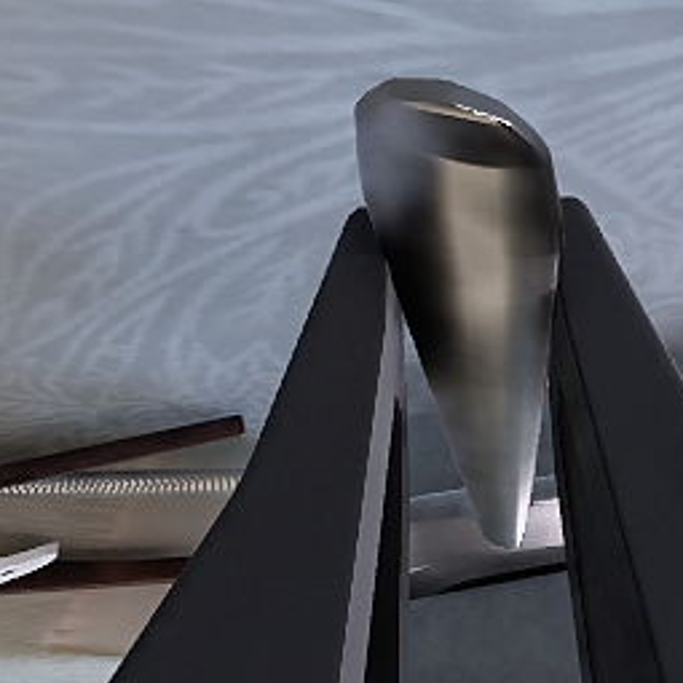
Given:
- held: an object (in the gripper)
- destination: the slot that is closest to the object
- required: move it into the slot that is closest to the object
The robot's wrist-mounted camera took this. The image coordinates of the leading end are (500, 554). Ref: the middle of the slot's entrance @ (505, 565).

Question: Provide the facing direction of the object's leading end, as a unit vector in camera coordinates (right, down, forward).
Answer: [0.02, 0.38, 0.93]
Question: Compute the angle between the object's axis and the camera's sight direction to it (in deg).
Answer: 8.2
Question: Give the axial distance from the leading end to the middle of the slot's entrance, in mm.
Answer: 7.2
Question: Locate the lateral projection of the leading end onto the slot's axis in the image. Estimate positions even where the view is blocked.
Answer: (496, 557)
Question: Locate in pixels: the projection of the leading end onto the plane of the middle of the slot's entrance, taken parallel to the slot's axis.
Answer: (509, 562)
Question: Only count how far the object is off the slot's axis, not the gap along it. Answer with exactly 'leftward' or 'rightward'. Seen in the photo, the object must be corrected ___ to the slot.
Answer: leftward
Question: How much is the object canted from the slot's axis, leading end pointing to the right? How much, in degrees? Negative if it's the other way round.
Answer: -11.9
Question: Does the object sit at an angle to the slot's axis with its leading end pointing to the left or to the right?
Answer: Left
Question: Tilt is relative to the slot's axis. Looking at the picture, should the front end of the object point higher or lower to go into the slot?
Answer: lower
